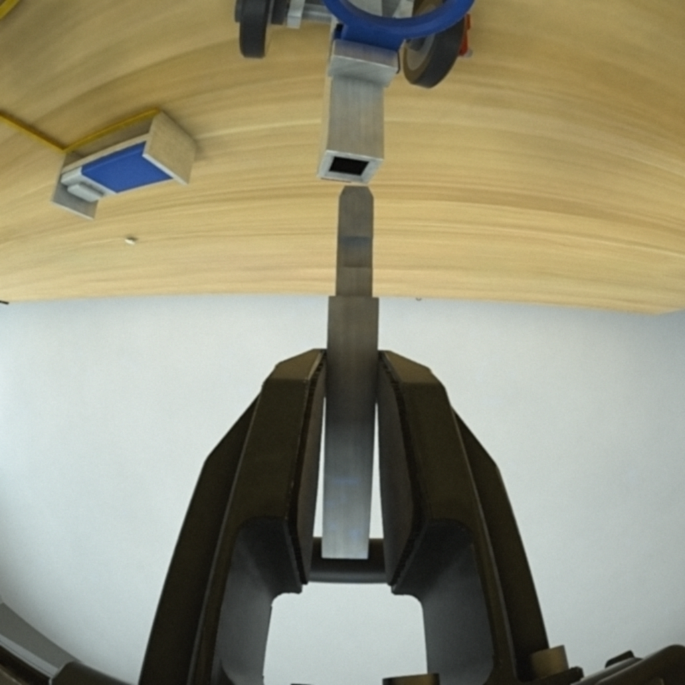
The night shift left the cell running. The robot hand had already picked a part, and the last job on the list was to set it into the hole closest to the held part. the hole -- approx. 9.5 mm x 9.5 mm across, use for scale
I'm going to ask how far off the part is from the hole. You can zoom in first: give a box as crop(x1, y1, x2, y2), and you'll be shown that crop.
crop(260, 120, 440, 300)
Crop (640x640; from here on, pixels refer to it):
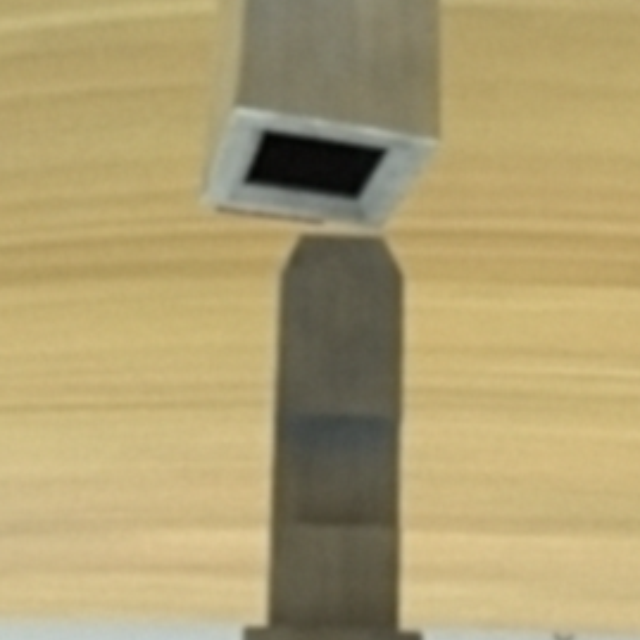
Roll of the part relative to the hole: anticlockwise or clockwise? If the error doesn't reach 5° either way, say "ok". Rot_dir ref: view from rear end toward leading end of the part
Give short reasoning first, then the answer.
Across its leading end, its midline runs from [292, 249] to [388, 253]
Matched to the hole, that would run from [294, 245] to [386, 257]
So it's rolled about 13° anticlockwise
=> Anticlockwise
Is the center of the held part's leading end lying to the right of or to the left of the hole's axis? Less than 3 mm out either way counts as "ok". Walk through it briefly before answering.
Leading end at [340, 251], hole at [314, 175]
Gap along the axis ≈ 5.0 mm
Pushed straight in, it lands at [342, 195]
Its miss has a component of 29.4 px to the right
Scale that way ≈ 13.2 px/mm
Offset = 29.4 / 13.2 = 2.2 mm
=> ok
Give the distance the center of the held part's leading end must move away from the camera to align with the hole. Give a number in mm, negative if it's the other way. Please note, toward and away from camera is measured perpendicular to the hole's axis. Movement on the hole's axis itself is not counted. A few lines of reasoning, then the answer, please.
Leading end at [340, 251], hole at [314, 175]
Gap along the axis ≈ 5.0 mm
Pushed straight in, it lands at [342, 195]
Its miss has a component of 19.1 px further from the camera
Scale that way ≈ 6.22 px/mm
Offset = 19.1 / 6.22 = 3.1 mm
=> -3.1
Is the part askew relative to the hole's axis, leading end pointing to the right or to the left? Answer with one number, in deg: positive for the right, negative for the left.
-1
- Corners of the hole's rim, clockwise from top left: [260, 132], [399, 154], [361, 214], [234, 196]
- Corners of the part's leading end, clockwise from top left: [292, 228], [391, 231], [385, 273], [293, 269]
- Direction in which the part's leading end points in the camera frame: [0.03, -1.00, 0.03]
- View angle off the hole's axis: 60°
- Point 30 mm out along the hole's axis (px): [297, 557]
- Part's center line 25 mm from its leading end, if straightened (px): [328, 567]
